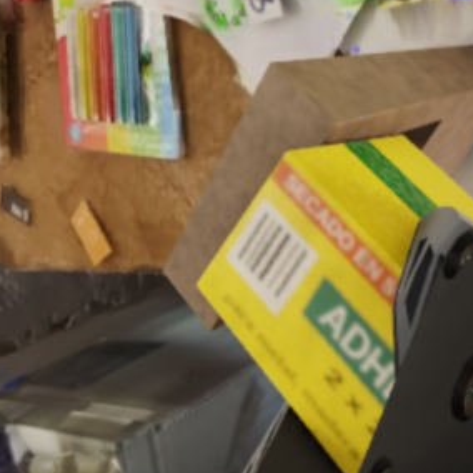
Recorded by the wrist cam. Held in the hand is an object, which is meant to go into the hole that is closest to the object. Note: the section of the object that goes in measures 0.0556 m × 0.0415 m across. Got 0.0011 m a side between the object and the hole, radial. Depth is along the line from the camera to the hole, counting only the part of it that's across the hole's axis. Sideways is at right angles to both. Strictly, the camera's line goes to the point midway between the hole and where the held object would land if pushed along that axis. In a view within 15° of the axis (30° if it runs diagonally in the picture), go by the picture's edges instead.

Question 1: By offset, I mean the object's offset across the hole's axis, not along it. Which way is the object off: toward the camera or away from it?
Toward the camera, 31.6 mm.
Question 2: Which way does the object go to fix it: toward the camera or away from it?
Away from the camera, 31.6 mm.
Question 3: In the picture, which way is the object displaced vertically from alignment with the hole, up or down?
Down
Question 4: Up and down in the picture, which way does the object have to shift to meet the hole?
Up
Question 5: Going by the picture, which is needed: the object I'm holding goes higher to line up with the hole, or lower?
higher
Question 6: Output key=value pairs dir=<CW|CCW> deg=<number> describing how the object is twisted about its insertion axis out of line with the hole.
dir=CW deg=7
